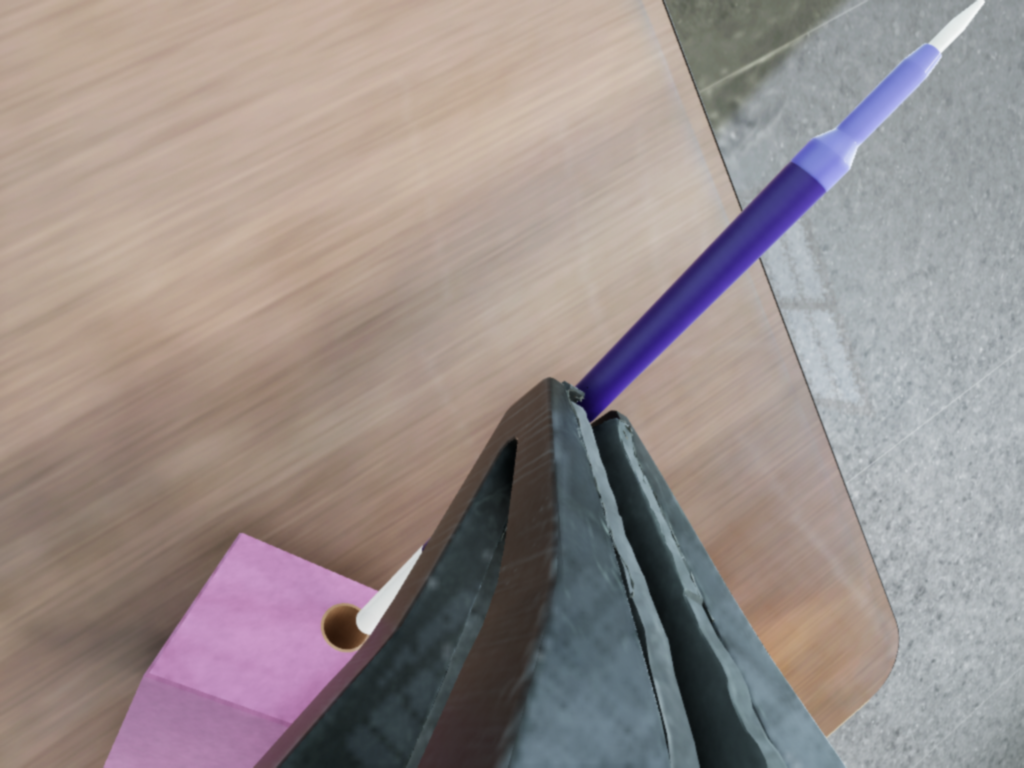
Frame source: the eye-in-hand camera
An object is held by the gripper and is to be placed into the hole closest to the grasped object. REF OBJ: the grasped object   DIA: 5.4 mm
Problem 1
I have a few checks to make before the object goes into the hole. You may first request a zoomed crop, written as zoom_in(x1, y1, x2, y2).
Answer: zoom_in(290, 560, 430, 700)
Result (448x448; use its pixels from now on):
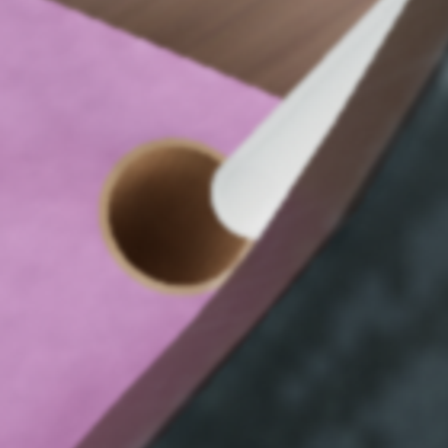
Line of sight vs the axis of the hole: 35°
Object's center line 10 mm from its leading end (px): (326, 119)
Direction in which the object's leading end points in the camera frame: [-0.59, 0.67, 0.45]
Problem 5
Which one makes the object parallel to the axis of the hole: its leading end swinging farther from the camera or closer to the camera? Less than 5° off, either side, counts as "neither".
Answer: neither
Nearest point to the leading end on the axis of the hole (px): (186, 205)
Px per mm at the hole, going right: 16.0
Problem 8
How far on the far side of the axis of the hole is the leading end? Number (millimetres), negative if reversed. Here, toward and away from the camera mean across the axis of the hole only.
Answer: 3.2
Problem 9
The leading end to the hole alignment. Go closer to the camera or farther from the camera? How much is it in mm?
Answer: 3.2 mm closer
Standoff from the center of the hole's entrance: 1.0 mm
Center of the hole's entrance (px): (180, 214)
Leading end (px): (250, 195)
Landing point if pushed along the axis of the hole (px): (244, 204)
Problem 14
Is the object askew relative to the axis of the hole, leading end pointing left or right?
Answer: Left
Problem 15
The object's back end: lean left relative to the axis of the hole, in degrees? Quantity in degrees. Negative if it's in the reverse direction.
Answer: -5
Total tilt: 5°
